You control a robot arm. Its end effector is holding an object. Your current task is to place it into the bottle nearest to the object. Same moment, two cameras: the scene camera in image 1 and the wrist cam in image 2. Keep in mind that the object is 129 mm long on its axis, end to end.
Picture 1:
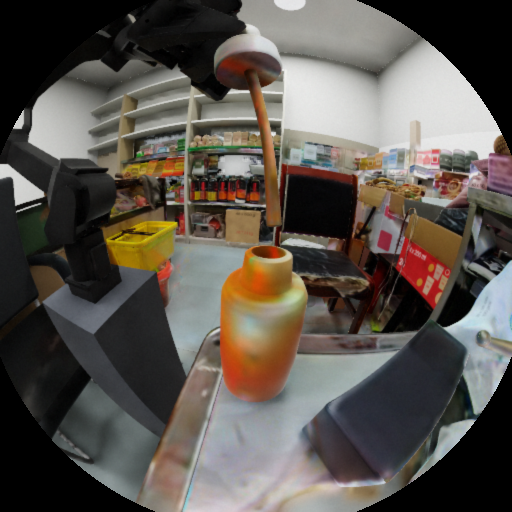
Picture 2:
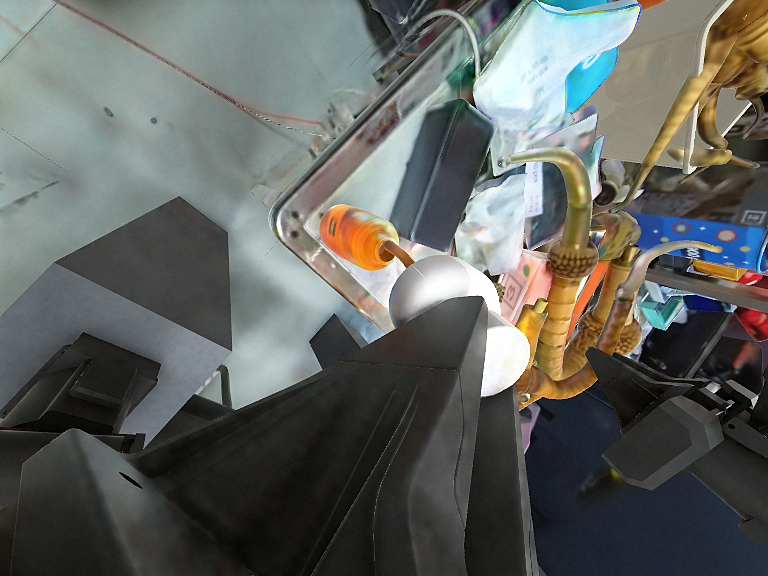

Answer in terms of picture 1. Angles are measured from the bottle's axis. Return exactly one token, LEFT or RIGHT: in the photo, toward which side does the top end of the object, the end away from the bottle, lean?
LEFT
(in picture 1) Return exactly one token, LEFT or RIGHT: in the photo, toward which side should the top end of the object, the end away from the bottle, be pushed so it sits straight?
RIGHT
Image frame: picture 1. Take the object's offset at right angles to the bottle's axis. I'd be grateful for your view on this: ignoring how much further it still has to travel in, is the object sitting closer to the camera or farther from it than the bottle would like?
farther
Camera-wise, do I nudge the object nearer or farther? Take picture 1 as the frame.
nearer
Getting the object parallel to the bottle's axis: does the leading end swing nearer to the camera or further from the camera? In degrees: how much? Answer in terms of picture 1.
further, 11.0°
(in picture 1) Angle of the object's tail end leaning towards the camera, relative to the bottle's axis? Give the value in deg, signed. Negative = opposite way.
-11.0
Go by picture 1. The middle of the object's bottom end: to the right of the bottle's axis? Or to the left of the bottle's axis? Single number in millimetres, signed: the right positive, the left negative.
1.4
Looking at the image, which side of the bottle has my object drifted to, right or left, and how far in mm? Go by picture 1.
Right, 1.4 mm
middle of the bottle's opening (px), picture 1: (268, 251)
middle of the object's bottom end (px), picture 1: (274, 227)
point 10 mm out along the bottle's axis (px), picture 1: (271, 229)
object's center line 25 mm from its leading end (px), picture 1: (268, 173)
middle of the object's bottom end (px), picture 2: (388, 244)
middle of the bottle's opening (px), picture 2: (387, 251)
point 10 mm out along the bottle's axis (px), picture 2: (394, 254)
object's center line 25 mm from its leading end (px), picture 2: (397, 254)
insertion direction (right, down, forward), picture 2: [-0.46, -0.34, 0.82]
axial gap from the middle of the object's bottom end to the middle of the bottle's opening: 9.2 mm
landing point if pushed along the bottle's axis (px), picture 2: (382, 242)
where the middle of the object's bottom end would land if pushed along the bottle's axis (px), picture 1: (272, 245)
